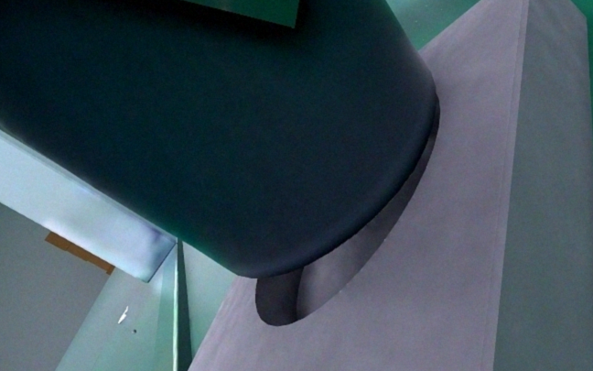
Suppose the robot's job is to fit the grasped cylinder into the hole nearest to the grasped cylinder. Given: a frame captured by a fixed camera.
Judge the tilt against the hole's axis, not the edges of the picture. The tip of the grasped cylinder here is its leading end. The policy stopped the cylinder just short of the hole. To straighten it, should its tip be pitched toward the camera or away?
Its tip should be pitched toward the camera.
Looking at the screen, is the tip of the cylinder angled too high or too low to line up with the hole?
Too low
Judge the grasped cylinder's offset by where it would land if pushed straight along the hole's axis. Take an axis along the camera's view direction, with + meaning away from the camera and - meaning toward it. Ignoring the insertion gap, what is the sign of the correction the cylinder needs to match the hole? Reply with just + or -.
-
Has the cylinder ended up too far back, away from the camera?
Yes
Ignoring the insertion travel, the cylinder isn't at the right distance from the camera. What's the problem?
It's too far from the camera.
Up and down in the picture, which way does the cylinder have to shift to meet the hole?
Down
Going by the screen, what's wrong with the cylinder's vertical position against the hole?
It's high
